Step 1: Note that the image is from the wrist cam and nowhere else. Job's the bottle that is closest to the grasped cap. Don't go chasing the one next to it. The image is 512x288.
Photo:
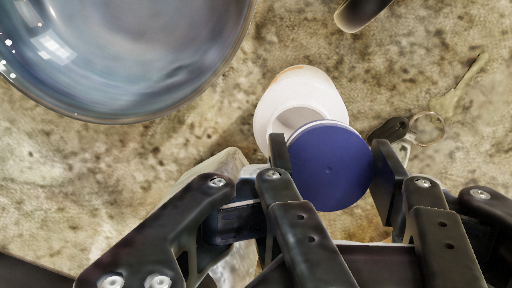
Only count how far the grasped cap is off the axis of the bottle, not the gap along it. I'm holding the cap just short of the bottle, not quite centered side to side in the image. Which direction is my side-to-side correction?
Leftward.

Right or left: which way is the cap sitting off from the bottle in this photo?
right

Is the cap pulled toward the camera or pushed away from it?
pushed

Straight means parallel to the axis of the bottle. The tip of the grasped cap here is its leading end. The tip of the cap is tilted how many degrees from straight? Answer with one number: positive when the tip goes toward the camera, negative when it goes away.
-4°

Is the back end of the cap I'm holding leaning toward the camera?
Yes.

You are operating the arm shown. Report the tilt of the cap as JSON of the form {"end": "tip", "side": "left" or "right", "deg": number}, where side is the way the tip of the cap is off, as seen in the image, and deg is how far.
{"end": "tip", "side": "left", "deg": 6}

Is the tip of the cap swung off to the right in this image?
No.

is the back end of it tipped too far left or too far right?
right
